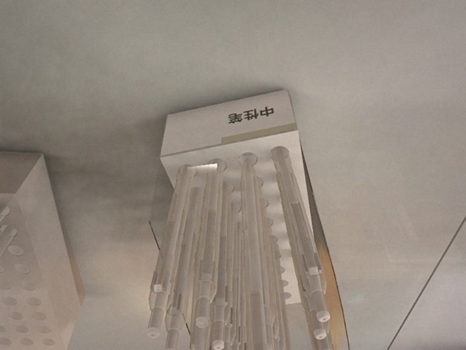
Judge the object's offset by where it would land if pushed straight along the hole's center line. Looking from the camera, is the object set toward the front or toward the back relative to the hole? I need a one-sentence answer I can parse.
It is set toward the front.
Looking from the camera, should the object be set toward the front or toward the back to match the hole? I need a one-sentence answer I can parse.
It should be set toward the back.
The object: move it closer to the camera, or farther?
Farther
